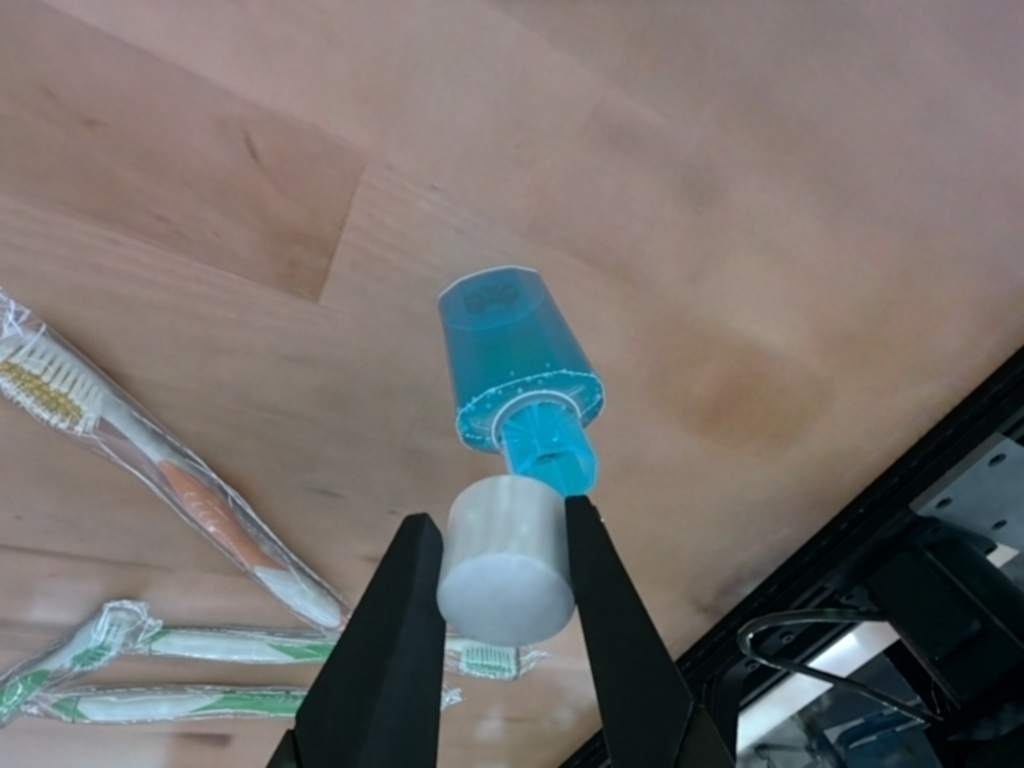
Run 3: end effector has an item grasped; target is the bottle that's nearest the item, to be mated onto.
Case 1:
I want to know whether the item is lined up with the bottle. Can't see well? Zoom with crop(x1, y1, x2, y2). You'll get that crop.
crop(350, 360, 650, 660)
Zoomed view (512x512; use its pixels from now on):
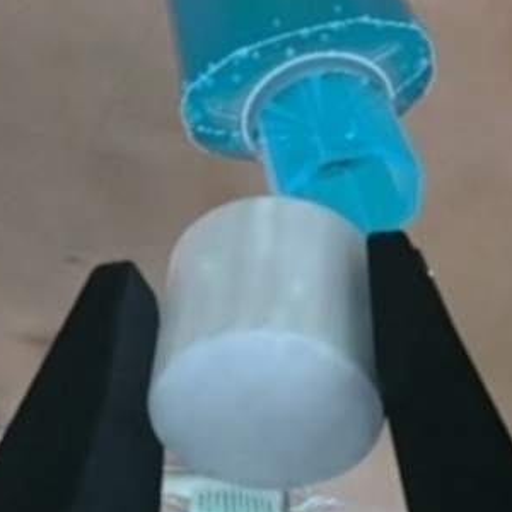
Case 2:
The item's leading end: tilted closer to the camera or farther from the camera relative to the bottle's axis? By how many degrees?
farther, 8 degrees
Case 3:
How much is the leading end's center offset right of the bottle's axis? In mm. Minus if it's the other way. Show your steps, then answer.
Leading end at x=274, y=277, bottle at x=350, y=202
Gap along the axis ≈ 7.3 mm
Pushed straight on, it lands at x=263, y=228
Its miss has a component of 90.5 px left
Scale that way ≈ 8.56 px/mm
Offset = 90.5 / 8.56 = 10.6 mm
=> -10.6
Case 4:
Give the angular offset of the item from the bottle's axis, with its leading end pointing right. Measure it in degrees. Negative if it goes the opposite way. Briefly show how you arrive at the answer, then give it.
Leading end at x=274, y=277
10 mm back along its center line: x=270, y=349
If it were straight, that would be at x=292, y=353
The difference has a component of 19.5 px left
At about 9.98 px/mm, that's 19.5 / 9.98 = 2.0 mm
Its back end leans asin(2.0 / 10) = 12° that way, so its leading end points right
=> +12
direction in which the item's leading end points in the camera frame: [0.04, -0.49, 0.87]
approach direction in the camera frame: [-0.18, -0.56, 0.81]
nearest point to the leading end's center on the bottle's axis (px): x=366, y=249
